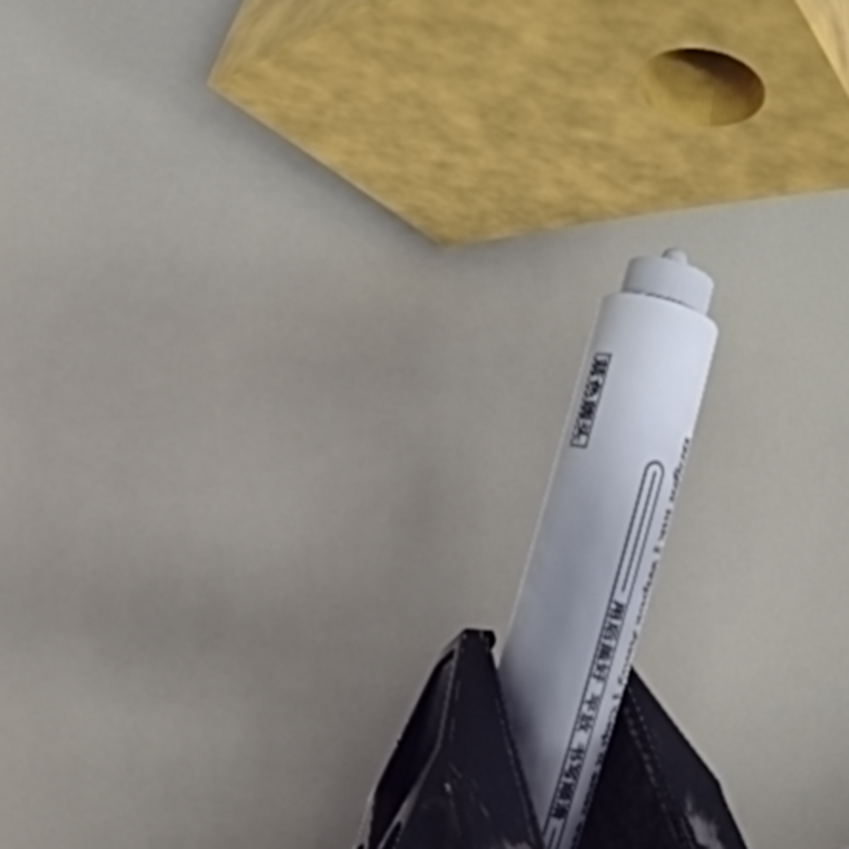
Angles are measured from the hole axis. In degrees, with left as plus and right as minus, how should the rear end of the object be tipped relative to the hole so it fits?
-6°

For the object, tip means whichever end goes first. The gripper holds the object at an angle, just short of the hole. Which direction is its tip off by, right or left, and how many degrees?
Right, 6 degrees

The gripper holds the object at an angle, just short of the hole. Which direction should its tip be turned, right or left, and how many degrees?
Left, 6 degrees

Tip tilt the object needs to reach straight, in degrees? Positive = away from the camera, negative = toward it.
+7°

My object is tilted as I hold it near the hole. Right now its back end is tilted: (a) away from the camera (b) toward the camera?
a

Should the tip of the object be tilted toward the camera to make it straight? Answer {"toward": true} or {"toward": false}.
{"toward": false}

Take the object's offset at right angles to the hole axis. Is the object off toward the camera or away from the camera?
away from the camera

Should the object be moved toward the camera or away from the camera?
toward the camera

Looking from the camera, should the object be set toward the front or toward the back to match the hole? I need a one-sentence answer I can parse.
It should be set toward the front.
